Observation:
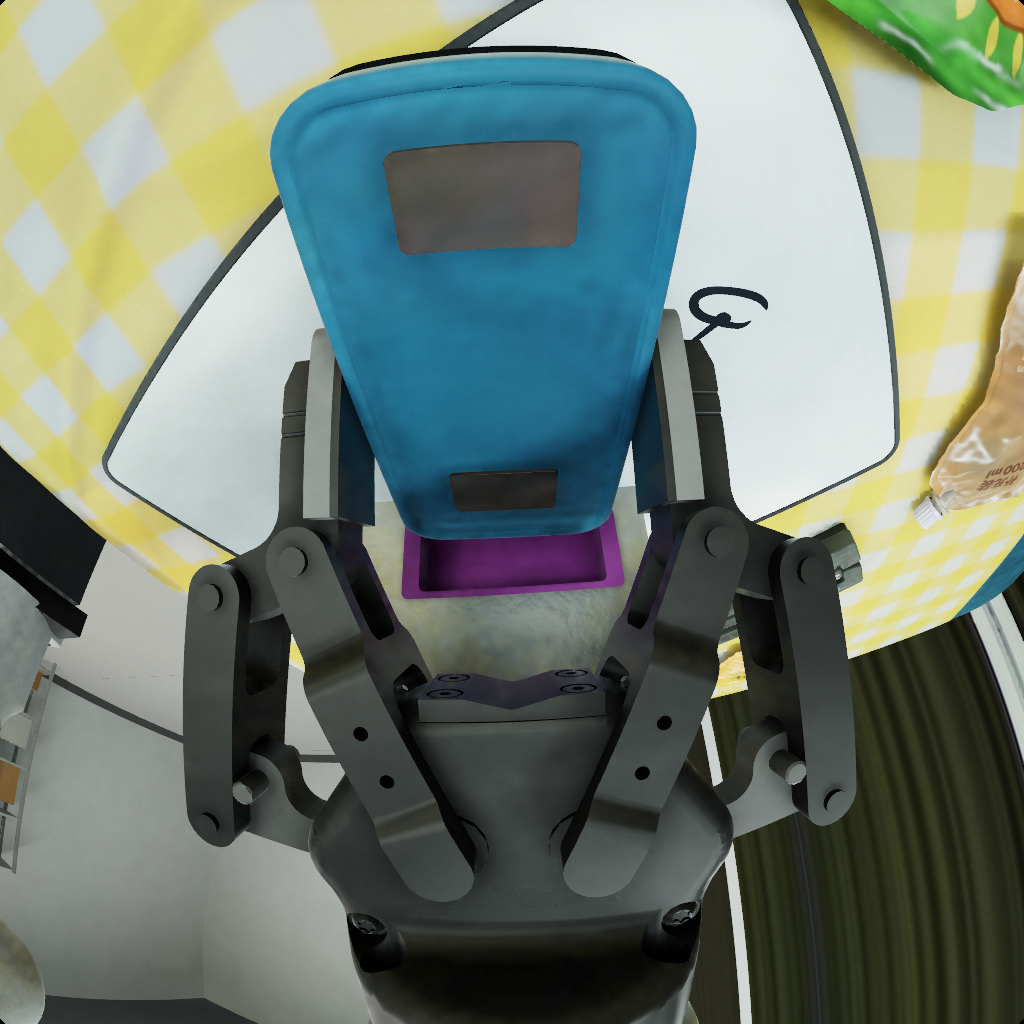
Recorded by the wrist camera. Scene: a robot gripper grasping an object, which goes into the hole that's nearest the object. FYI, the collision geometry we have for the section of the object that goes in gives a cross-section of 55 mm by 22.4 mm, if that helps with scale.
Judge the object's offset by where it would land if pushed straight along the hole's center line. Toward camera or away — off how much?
9.0 mm away from the camera.
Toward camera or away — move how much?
9.0 mm toward the camera.
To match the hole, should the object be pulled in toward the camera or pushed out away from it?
Pulled in
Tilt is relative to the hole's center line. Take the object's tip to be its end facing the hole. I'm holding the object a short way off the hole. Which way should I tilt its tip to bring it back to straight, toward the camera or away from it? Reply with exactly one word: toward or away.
away
